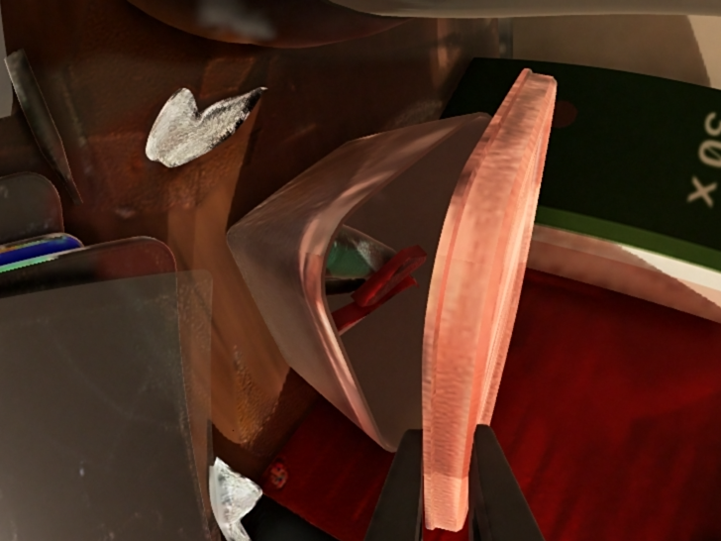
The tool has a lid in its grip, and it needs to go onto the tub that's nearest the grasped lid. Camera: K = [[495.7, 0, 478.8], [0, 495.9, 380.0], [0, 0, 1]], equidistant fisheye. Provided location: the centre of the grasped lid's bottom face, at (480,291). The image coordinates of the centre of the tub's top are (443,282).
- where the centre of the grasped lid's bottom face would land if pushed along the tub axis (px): (400,271)
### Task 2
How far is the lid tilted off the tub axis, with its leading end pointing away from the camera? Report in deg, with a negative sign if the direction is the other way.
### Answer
-17
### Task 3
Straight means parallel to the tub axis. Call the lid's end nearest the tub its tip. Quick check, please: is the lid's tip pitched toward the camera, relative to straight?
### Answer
Yes
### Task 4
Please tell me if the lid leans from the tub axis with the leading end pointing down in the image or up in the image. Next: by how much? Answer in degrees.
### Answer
down, 4 degrees
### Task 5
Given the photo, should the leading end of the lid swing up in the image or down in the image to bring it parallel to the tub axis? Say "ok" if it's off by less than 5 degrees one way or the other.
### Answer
ok
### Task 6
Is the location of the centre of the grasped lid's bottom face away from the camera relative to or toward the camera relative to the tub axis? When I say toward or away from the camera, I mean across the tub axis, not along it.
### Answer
toward
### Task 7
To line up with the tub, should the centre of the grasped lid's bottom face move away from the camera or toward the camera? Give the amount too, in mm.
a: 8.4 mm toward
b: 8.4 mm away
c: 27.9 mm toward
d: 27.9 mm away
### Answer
d
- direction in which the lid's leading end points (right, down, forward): [-0.97, -0.21, 0.07]
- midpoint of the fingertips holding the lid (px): (445,444)
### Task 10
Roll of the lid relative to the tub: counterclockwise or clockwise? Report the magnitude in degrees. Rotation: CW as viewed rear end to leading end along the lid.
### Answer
clockwise, 3 degrees
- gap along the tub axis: 26.2 mm
